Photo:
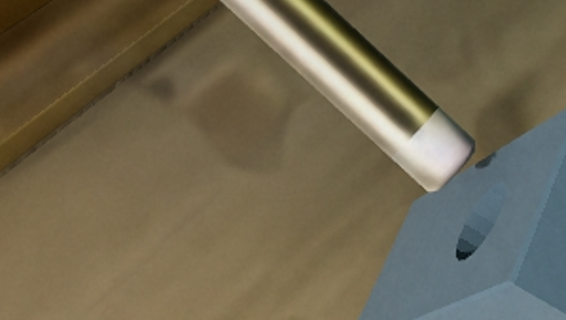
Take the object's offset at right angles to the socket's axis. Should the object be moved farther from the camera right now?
No

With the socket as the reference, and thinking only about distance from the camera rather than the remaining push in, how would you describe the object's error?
Further from the camera than the target

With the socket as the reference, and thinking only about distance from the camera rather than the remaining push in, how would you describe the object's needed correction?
Closer to the camera

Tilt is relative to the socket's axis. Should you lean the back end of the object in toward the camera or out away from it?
toward

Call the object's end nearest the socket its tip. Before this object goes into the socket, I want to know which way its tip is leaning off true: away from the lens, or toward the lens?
Toward the lens

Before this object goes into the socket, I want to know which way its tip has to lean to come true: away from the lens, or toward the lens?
Away from the lens

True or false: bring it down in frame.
True

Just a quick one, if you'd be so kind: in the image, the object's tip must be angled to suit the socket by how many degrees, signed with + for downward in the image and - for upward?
-12°
